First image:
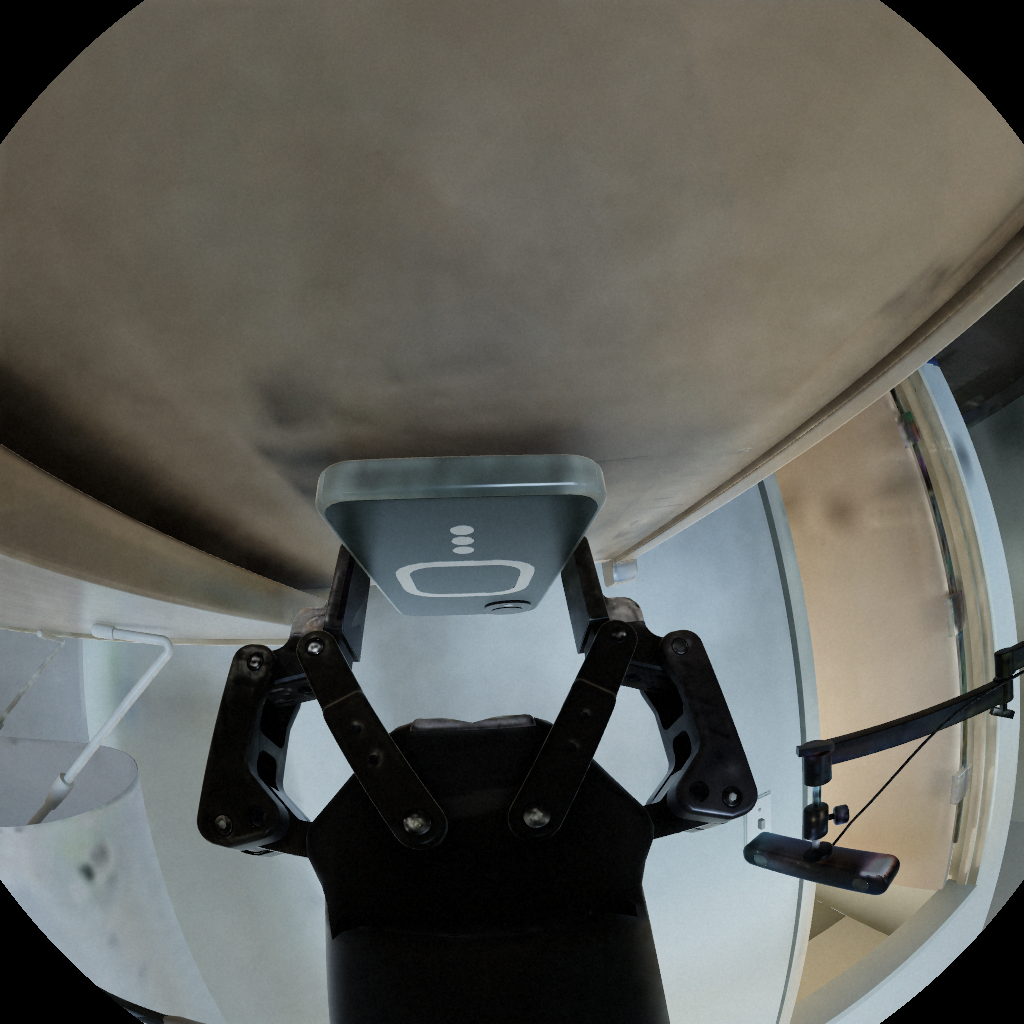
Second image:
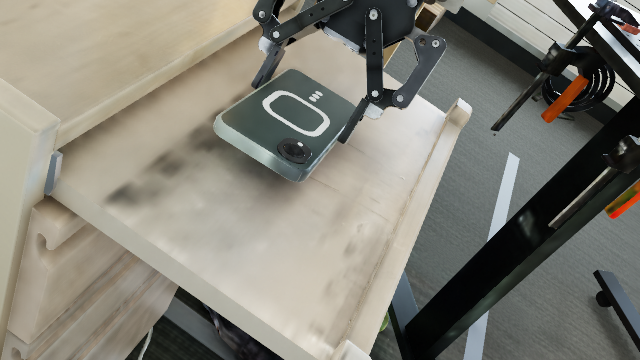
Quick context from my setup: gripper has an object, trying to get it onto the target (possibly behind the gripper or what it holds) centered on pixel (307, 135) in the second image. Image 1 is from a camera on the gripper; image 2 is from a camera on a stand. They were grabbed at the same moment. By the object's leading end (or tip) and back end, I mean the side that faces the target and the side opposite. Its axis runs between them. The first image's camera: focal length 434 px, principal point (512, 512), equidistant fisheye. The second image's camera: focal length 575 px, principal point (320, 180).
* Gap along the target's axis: 15 mm

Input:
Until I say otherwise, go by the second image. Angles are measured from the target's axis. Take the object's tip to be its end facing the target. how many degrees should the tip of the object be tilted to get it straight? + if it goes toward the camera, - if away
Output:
-7°

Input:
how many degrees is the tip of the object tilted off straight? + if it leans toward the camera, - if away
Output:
+7°
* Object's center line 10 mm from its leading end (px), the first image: (465, 578)
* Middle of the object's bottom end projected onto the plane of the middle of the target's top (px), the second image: (284, 137)
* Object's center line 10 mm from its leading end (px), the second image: (297, 113)
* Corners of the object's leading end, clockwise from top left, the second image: (206, 130), (286, 75), (357, 118), (299, 188)
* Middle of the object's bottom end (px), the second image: (292, 123)
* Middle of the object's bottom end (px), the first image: (464, 553)

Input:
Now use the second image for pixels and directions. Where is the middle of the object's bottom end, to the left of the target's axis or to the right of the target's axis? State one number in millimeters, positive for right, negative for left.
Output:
-15

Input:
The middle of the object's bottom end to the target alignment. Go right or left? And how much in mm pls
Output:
Right, 15 mm
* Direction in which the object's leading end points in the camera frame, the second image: [-0.42, 0.74, 0.52]
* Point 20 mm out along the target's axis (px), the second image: (318, 117)
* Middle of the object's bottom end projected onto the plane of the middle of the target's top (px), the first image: (461, 516)
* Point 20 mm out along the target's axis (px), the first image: (502, 551)

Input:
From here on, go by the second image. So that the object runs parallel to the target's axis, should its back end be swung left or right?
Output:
Right

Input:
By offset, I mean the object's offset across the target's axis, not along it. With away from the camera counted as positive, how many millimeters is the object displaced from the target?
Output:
-19 mm
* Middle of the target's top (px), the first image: (495, 495)

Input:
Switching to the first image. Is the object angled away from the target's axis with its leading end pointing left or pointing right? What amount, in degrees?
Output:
Right, 3°

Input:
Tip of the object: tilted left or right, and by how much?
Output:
Right by 3°
